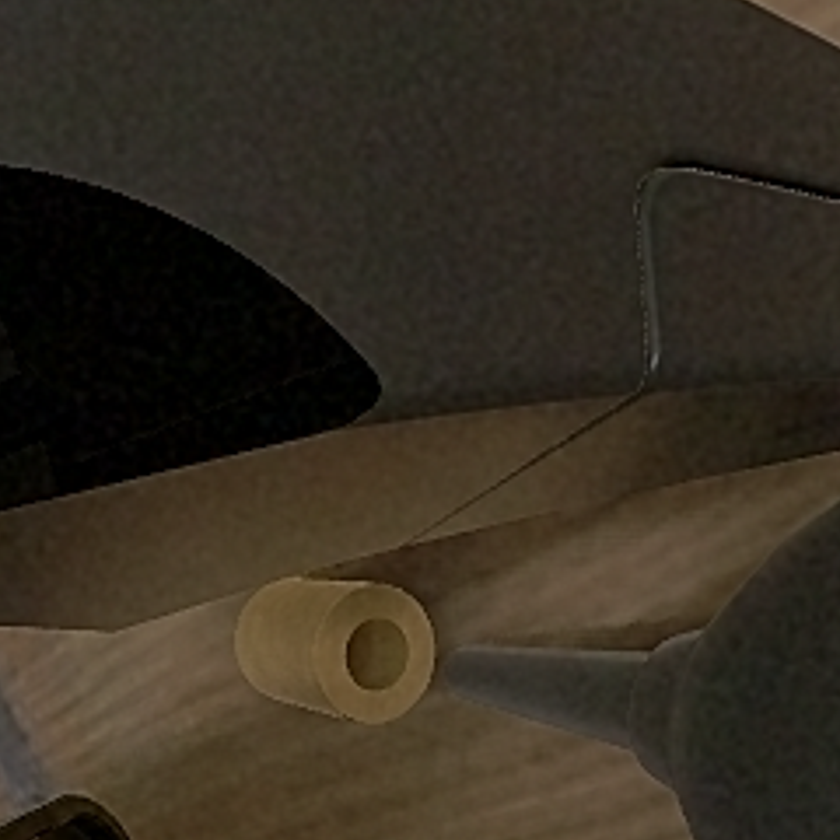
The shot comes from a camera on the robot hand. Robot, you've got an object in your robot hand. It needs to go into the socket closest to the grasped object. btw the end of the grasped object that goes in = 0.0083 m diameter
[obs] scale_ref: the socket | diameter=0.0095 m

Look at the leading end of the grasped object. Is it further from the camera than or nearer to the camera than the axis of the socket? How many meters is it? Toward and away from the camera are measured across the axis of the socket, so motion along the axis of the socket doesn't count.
Further, 0.0055 m
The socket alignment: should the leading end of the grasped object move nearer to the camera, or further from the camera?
Nearer
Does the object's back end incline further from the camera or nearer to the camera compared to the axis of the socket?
Nearer
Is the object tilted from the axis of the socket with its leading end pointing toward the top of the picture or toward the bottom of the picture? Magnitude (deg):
0°
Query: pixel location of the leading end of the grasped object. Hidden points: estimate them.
[463, 671]
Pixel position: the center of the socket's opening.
[377, 654]
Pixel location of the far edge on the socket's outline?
[407, 659]
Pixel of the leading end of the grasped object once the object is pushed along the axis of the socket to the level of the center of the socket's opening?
[411, 662]
